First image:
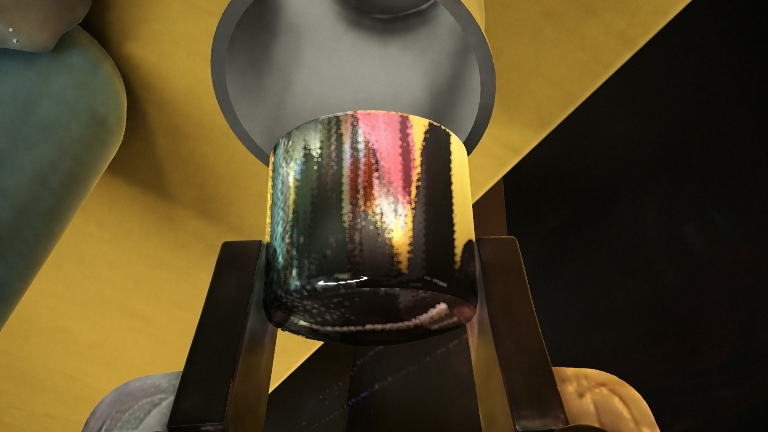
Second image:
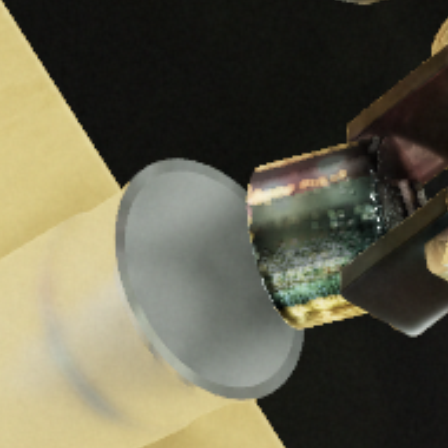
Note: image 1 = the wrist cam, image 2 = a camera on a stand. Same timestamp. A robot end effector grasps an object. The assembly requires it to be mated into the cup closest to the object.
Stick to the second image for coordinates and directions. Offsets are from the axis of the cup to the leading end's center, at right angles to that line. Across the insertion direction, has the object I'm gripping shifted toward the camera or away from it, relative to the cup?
It has shifted away from the camera.

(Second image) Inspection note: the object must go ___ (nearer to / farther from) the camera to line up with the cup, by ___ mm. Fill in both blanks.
Nearer to, 7.3 mm

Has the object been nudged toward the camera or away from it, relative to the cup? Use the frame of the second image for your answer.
Away from it

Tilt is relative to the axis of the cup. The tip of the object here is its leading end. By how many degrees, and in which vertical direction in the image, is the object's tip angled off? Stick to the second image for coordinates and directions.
12° up

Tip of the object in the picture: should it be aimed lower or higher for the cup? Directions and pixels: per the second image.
lower

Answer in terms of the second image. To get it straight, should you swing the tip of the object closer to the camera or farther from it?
farther

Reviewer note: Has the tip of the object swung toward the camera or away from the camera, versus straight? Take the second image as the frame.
The tip has swung 19° toward the camera.
